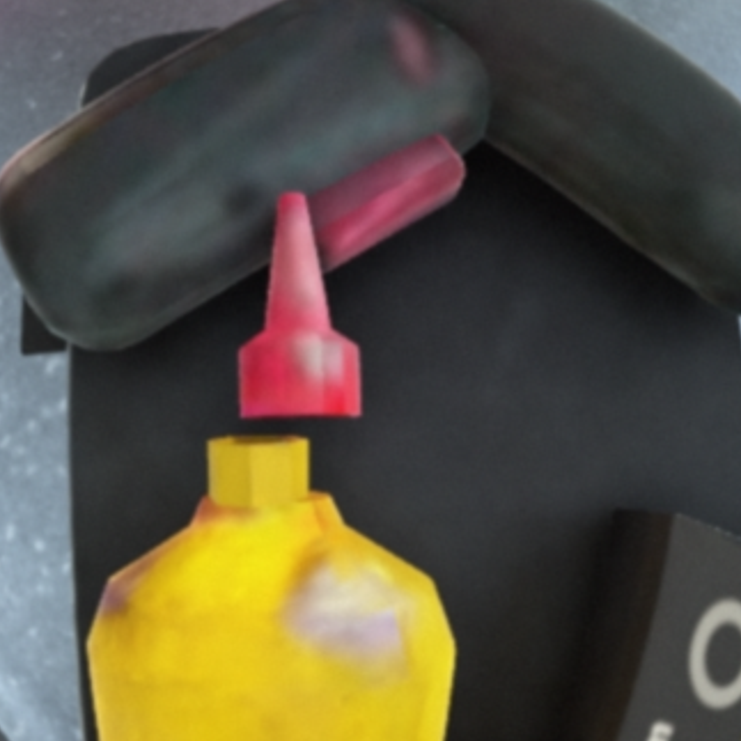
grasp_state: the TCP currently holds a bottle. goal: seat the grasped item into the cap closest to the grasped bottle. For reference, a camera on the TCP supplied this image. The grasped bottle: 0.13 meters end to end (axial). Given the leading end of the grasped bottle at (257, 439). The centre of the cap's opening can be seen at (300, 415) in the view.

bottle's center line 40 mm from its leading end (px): (259, 677)
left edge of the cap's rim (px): (249, 415)
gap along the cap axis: 4.0 mm
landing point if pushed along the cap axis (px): (257, 413)
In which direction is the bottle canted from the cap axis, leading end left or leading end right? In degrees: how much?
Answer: left, 1.2 degrees
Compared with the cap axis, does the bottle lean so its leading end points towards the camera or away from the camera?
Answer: towards
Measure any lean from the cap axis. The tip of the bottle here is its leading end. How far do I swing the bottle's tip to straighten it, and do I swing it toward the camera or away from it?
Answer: 3.9°, away from the camera
